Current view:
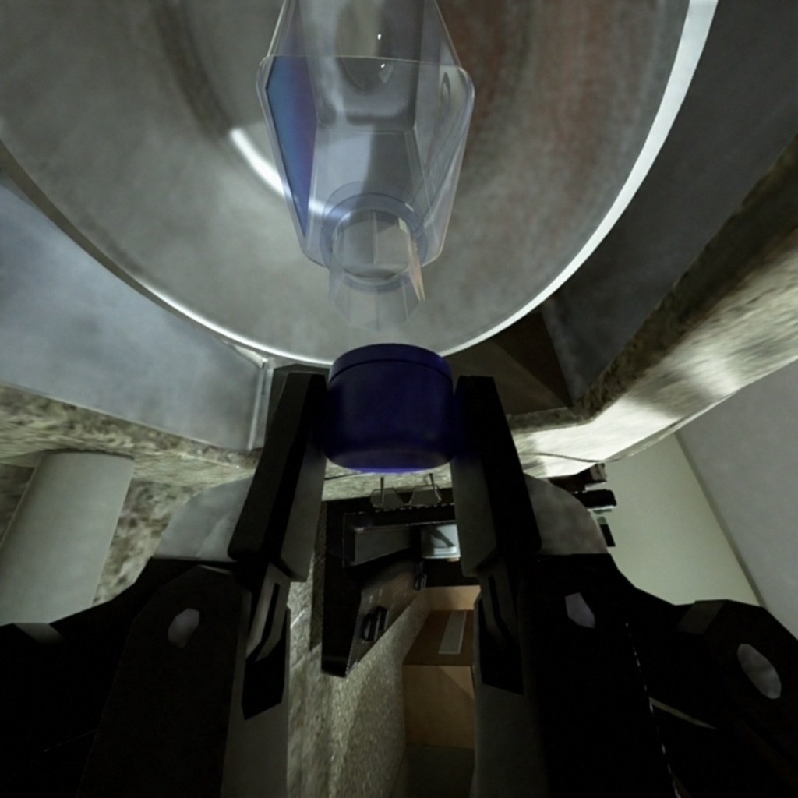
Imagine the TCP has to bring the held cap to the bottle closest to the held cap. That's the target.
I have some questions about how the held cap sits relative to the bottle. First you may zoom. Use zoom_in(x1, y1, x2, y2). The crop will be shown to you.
zoom_in(240, 160, 570, 490)
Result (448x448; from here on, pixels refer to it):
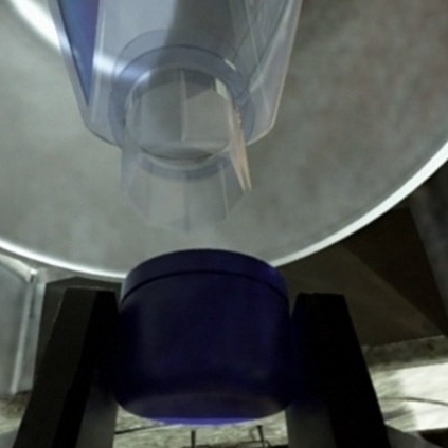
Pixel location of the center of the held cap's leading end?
(205, 298)
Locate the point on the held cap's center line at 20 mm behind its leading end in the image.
(205, 399)
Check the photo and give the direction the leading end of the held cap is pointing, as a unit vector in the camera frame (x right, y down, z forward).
[-0.01, -0.90, 0.43]
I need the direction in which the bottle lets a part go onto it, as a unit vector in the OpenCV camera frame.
[-0.07, -0.91, 0.42]
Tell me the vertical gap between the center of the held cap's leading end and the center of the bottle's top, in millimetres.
20.7 mm
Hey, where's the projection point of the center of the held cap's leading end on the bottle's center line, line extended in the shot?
(191, 281)
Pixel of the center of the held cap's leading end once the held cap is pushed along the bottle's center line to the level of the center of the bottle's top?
(199, 214)
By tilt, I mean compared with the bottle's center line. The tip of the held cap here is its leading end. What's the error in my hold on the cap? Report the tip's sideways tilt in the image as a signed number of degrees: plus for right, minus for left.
3°
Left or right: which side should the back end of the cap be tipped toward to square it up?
Right
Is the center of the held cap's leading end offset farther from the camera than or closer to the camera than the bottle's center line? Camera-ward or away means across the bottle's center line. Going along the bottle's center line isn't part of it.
Farther
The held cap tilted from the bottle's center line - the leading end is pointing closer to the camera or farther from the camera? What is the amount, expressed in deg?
Farther, 1 degree
